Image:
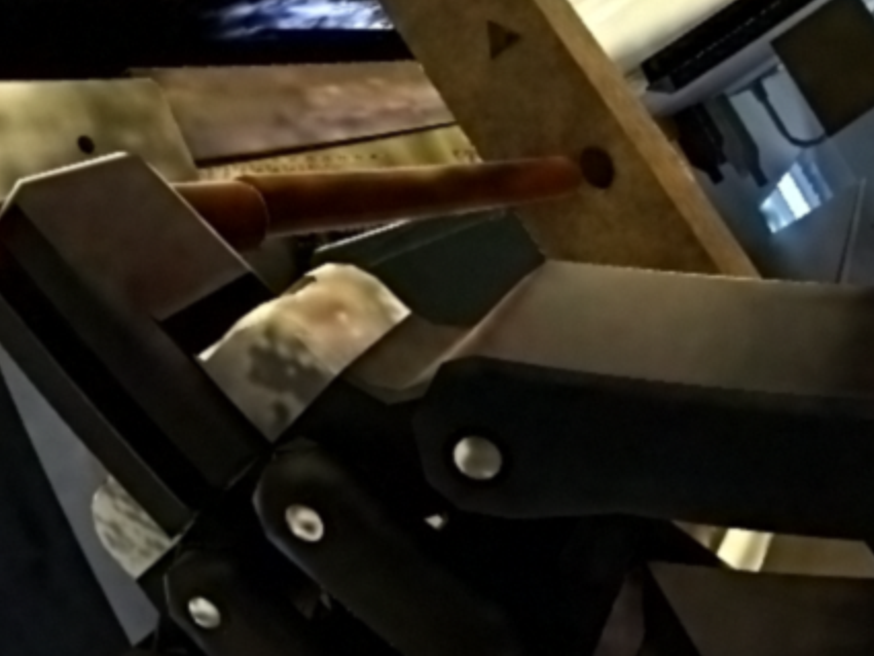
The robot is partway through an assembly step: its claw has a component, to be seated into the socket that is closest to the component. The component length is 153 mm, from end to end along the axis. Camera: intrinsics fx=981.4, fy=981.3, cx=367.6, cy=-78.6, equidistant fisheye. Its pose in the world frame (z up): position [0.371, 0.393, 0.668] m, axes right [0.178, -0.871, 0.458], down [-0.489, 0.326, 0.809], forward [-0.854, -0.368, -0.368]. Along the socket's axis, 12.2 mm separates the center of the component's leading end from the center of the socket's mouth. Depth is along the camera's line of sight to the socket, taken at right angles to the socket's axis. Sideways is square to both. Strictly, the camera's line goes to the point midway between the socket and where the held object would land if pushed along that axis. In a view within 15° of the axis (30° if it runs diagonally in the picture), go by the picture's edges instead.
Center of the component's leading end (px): (566, 176)
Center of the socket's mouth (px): (589, 170)
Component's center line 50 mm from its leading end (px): (449, 192)
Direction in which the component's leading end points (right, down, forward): [0.59, 0.17, 0.79]
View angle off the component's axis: 24.9 degrees
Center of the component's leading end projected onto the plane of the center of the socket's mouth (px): (583, 169)
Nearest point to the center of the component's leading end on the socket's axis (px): (573, 177)
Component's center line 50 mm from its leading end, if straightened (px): (474, 213)
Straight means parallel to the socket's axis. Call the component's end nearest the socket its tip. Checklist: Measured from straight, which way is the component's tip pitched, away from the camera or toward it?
The tip is pitched 3.6° toward the camera.
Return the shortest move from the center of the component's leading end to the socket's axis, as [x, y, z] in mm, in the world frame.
[0.9, -0.9, 0.9]
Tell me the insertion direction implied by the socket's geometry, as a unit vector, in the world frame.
[-0.69, -0.72, 0.00]
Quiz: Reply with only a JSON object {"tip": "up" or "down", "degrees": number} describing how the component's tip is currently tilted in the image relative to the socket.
{"tip": "down", "degrees": 6.1}
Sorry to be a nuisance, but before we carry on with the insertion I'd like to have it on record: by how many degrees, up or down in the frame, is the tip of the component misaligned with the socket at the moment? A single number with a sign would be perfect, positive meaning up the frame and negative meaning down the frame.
-6.1°
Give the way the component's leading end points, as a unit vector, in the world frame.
[-0.65, -0.75, 0.11]
